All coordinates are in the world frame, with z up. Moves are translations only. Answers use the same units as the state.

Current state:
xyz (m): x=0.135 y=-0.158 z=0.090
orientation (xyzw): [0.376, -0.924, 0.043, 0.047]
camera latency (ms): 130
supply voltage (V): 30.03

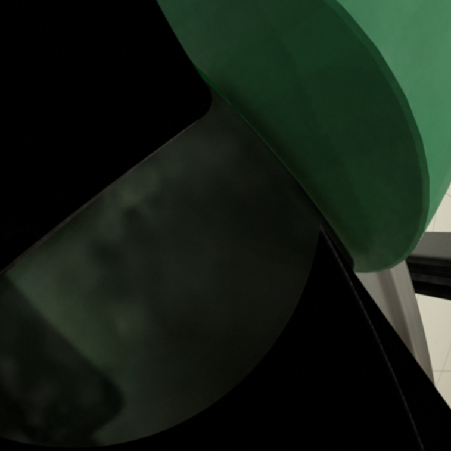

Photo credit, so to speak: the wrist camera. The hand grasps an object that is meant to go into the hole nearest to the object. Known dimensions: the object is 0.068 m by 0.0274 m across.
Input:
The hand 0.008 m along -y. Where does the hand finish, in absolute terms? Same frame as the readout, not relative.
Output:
x=0.135 y=-0.166 z=0.090
